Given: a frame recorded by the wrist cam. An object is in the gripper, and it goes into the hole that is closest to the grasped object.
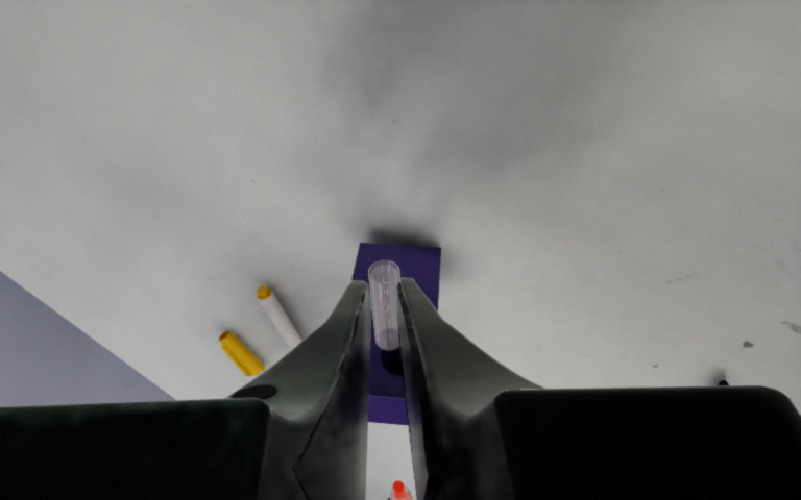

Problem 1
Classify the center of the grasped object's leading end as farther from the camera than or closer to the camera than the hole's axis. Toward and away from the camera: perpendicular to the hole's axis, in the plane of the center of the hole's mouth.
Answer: farther
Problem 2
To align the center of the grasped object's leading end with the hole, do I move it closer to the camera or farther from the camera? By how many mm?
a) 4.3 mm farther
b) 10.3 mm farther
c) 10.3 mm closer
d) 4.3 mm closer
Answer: d
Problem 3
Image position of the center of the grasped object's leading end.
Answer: (389, 338)
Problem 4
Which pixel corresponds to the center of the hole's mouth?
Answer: (401, 357)
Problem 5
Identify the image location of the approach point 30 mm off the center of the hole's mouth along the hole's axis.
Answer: (400, 303)
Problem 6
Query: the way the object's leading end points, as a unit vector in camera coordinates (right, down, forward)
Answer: [0.03, 0.70, 0.71]
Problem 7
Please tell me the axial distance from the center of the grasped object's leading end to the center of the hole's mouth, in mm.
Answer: 5.3
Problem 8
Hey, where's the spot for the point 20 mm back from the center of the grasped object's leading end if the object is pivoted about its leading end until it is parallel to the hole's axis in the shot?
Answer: (387, 302)
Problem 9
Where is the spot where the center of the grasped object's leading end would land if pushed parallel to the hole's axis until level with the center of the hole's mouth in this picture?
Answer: (390, 346)
